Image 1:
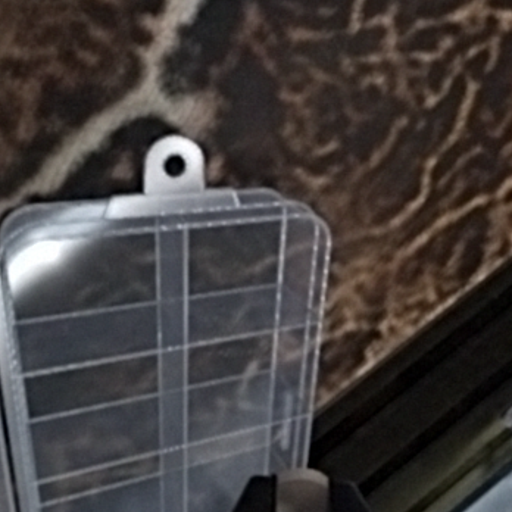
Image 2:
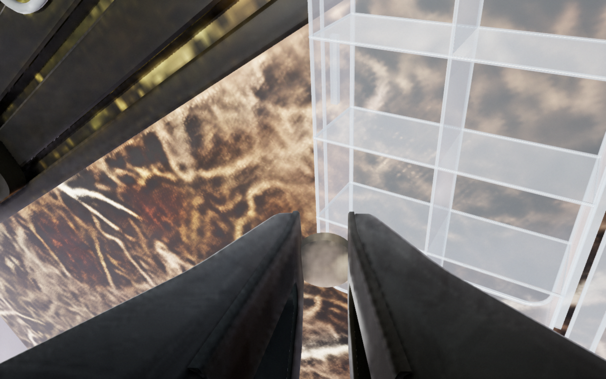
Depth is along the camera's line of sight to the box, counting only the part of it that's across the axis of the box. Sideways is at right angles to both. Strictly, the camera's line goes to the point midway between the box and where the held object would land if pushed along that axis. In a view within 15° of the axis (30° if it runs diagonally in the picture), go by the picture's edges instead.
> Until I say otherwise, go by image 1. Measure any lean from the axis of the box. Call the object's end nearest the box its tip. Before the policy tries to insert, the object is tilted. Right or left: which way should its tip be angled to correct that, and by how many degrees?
Left, 24 degrees

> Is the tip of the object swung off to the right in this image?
Yes.

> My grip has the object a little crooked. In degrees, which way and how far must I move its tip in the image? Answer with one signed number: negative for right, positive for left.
24°

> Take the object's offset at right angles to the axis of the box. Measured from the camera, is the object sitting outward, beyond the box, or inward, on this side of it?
Inward

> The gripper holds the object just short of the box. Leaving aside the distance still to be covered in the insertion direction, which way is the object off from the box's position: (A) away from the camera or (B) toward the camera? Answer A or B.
B

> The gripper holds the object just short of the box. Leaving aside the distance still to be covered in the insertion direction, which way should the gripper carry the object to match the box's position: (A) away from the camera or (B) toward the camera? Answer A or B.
A
